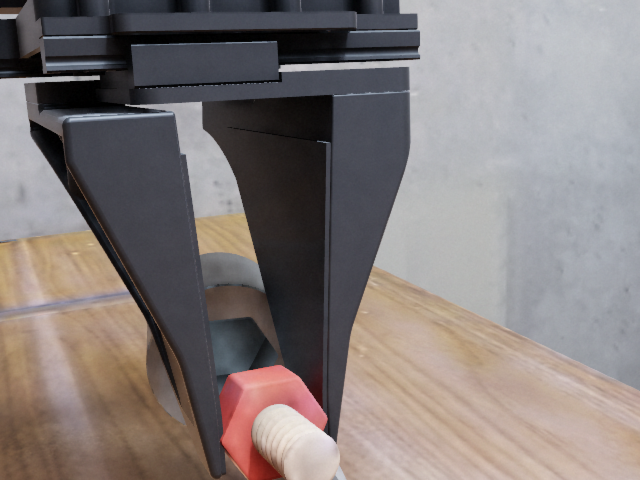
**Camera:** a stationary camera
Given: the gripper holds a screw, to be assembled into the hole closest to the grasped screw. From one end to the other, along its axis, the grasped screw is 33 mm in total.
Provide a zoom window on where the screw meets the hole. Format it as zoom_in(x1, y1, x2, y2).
zoom_in(90, 190, 380, 480)
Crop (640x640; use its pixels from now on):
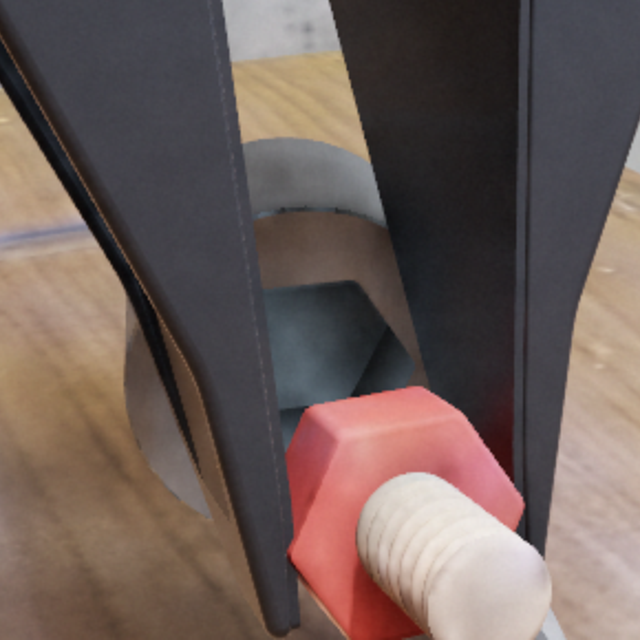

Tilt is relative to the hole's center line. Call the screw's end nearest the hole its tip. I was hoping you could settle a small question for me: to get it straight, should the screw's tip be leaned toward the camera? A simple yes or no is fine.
Yes

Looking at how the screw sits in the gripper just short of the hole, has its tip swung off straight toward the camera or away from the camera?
Its tip has swung 4° away from the camera.

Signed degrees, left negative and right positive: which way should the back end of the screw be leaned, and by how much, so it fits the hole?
-13°

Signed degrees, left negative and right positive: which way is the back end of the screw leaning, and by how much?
+13°

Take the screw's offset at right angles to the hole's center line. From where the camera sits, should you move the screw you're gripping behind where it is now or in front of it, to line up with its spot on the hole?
In front

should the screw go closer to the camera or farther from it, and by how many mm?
closer to the camera, 2.0 mm
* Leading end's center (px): (370, 495)
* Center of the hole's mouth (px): (305, 378)
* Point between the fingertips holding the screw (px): (381, 583)
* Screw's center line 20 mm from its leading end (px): (439, 555)
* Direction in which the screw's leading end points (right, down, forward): [-0.40, -0.08, 0.91]
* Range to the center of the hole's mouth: 21.1 cm
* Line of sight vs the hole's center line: 22°
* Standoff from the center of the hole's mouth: 31.6 mm
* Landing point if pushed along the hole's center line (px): (337, 384)
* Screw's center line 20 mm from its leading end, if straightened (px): (397, 586)
